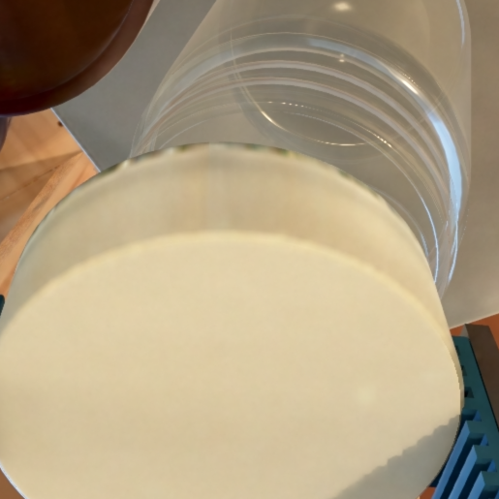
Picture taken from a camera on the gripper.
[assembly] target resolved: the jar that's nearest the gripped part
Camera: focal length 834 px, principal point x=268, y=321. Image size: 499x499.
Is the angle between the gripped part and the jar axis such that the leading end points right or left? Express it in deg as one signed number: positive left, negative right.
+12.5
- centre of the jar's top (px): x=276, y=258
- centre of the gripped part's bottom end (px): x=225, y=329
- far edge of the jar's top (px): x=237, y=373
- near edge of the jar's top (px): x=328, y=108
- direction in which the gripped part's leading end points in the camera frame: [-0.04, -0.64, 0.76]
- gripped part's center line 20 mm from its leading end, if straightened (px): x=191, y=428
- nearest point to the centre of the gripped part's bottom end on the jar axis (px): x=253, y=334
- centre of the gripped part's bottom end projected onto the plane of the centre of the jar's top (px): x=252, y=254
